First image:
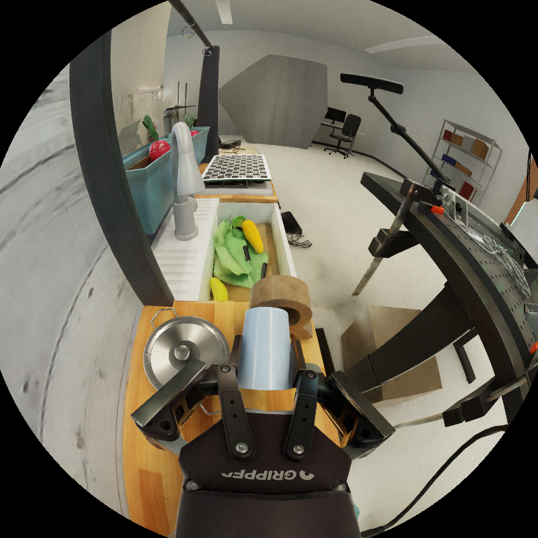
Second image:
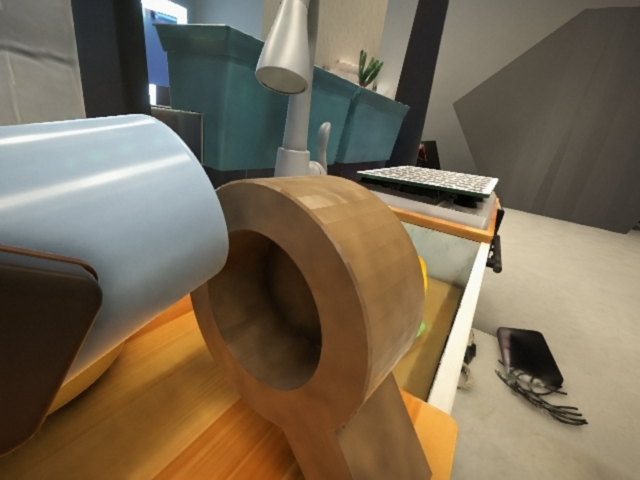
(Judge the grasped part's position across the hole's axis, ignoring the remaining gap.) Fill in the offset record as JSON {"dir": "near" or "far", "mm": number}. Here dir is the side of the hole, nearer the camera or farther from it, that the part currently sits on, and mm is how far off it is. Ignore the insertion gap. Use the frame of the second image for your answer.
{"dir": "far", "mm": 1}
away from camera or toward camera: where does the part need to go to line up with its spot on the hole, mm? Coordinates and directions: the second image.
toward camera, 1 mm
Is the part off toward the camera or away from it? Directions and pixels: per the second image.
away
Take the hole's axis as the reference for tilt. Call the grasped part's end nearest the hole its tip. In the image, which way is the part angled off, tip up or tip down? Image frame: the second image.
Tip up
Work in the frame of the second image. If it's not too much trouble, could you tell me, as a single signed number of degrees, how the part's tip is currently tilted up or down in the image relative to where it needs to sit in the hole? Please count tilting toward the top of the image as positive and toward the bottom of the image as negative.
+14°
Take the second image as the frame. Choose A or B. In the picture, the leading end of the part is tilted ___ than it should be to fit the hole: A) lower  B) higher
B
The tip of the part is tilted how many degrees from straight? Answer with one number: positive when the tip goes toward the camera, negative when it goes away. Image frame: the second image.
+7°
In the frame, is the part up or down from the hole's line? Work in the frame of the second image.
It's up from the line in the frame.
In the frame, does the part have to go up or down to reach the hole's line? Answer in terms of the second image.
It has to go down in the frame.
